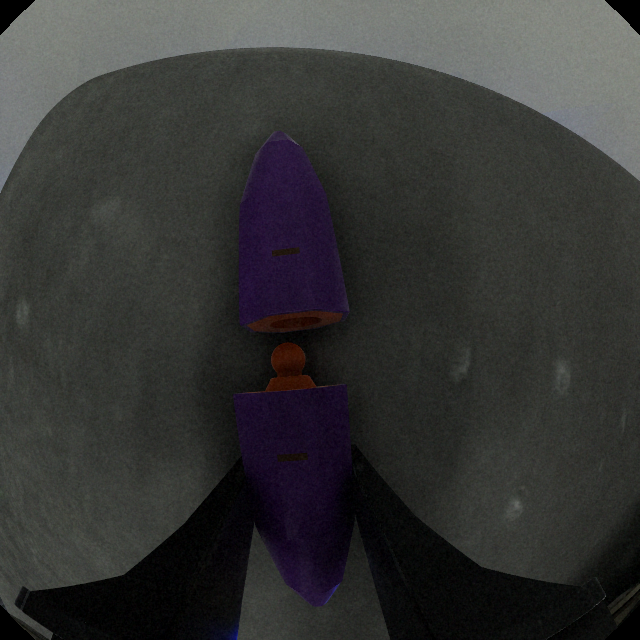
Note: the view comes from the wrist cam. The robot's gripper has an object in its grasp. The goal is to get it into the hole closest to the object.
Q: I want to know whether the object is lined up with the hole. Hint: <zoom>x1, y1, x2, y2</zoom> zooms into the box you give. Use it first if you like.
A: <zoom>200, 260, 390, 450</zoom>
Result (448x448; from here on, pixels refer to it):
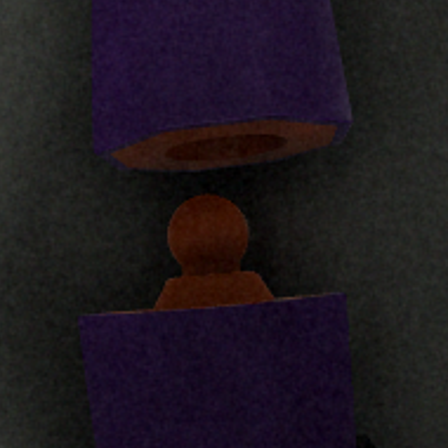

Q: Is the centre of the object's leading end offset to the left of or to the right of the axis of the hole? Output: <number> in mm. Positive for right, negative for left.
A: -3.6

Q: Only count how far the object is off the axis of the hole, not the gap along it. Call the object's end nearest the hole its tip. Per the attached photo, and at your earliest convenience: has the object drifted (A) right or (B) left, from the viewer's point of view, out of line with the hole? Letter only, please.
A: B

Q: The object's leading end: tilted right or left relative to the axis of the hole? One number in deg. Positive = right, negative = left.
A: +1
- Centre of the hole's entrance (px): (226, 147)
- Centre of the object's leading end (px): (204, 195)
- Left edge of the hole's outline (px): (165, 154)
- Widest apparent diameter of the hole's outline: 120 px
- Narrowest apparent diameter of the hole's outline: 21 px
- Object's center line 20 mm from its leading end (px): (218, 342)
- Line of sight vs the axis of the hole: 80°
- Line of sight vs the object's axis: 82°
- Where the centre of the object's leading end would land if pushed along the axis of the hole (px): (199, 150)
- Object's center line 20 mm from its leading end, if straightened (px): (222, 341)
